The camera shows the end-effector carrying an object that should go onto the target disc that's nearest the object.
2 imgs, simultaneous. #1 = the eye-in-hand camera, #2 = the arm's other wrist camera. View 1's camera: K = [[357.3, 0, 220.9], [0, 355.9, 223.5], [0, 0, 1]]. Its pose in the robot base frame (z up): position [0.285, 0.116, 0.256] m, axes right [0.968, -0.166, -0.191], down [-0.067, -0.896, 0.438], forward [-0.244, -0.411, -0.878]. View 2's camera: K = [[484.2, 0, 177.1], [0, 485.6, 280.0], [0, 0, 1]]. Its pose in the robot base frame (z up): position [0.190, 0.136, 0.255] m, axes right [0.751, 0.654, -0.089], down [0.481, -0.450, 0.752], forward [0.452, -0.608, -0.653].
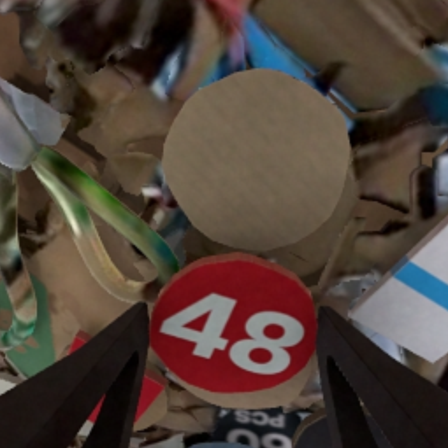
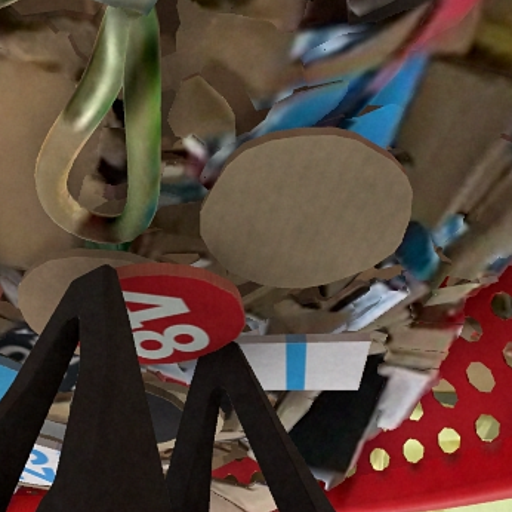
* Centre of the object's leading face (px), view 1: (231, 326)
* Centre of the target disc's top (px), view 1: (233, 356)
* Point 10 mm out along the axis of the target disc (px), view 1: (229, 377)
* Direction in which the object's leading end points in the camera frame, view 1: [0.03, -0.44, 0.90]
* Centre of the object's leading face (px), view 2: (152, 314)
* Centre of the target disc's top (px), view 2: (106, 316)
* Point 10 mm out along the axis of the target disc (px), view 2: (101, 341)
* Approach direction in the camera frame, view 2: [0.09, -0.75, 0.65]
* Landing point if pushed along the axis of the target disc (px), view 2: (156, 294)
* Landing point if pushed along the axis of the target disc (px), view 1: (235, 310)

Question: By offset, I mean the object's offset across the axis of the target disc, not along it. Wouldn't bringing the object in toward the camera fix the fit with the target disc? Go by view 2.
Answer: No

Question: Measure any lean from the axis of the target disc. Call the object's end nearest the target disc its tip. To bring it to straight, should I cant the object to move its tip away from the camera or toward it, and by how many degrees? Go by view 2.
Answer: Tip away from the camera, 5°

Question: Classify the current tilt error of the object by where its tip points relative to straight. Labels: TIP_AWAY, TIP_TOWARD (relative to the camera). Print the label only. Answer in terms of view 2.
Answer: TIP_TOWARD

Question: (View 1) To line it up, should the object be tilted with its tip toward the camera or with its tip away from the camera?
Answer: Tilt it 2° with its tip toward the camera.

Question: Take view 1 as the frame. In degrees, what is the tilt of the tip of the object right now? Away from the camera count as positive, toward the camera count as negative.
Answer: +2°
